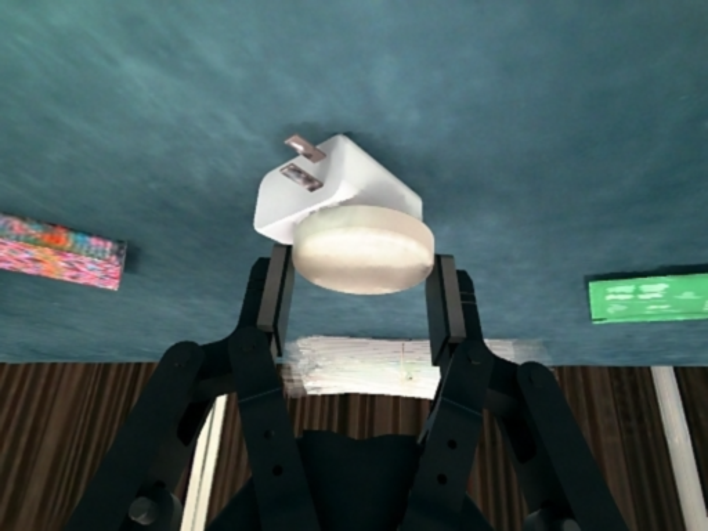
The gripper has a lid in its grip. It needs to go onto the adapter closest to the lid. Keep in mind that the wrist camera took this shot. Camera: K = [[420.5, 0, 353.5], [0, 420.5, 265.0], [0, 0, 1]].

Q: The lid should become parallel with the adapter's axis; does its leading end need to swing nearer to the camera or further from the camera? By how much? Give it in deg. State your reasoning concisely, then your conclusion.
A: Leading end at [363, 242]
10 mm back along its center line: [362, 265]
If it were straight, that would be at [362, 265]
The difference has a component of 0.4 px nearer to the camera
At about 1.0 px/mm, that's 0.4 / 1.0 = 0.4 mm
Its tail end leans asin(0.4 / 10) = 2° that way, so its leading end points further from the camera
Answer: 2° nearer
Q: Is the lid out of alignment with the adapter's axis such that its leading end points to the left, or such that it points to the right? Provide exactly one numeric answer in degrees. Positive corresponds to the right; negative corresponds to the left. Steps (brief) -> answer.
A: Leading end at [363, 242]
10 mm back along its center line: [362, 265]
If it were straight, that would be at [362, 265]
The difference has a component of 0.0 px to the left
At about 2.58 px/mm, that's 0.0 / 2.58 = 0.0 mm
Its tail end leans asin(0.0 / 10) = 0° that way
Answer: 0
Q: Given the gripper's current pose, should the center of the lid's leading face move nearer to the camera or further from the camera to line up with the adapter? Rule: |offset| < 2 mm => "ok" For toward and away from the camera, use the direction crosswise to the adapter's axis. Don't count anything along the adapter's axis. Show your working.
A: Leading end at [363, 242], adapter at [338, 242]
Gap along the axis ≈ 2.1 mm
Pushed straight on, it lands at [363, 237]
Its miss has a component of 6.6 px nearer to the camera
Scale that way ≈ 1.09 px/mm
Offset = 6.6 / 1.09 = 6.1 mm
Answer: further
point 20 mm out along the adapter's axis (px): [334, 288]
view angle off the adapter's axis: 64°
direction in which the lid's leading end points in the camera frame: [0.05, -0.90, 0.42]
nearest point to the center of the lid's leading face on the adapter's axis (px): [337, 247]
